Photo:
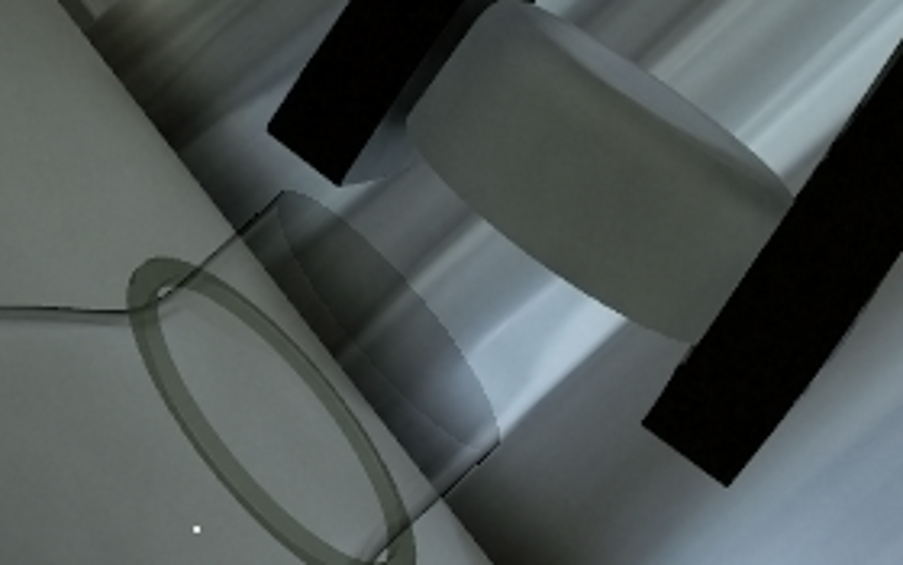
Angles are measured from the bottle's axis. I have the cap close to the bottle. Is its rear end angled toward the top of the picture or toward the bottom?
Top

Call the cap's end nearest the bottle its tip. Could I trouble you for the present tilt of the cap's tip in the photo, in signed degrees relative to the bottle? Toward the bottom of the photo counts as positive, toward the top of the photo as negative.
+13.0°

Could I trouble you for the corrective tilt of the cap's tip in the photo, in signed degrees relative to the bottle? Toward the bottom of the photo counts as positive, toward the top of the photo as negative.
-13.0°

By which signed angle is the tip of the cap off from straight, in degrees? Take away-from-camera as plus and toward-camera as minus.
+5.3°

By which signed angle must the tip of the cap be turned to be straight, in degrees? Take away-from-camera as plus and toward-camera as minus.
-5.3°

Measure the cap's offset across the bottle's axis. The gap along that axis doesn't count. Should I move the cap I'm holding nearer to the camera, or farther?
I should move it nearer.

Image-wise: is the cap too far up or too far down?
Too far down

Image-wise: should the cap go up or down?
Up
